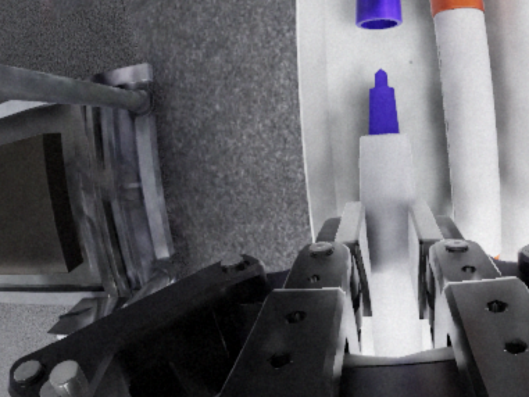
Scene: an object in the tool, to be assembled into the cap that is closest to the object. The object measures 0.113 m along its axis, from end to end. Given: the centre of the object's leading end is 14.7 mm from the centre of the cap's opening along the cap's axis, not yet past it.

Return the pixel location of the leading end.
(380, 67)
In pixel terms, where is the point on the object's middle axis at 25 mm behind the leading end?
(384, 144)
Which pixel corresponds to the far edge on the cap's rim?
(379, 28)
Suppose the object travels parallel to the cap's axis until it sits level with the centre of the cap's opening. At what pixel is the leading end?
(378, 24)
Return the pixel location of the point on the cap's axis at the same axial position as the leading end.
(381, 67)
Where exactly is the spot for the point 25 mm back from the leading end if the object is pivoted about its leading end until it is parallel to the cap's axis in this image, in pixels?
(384, 144)
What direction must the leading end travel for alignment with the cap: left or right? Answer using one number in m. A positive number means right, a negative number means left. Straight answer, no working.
0.0002
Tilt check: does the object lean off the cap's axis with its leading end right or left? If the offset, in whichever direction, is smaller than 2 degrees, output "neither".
neither
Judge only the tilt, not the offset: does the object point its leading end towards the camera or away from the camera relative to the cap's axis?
Away
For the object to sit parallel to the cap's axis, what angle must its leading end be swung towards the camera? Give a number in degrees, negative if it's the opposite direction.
6
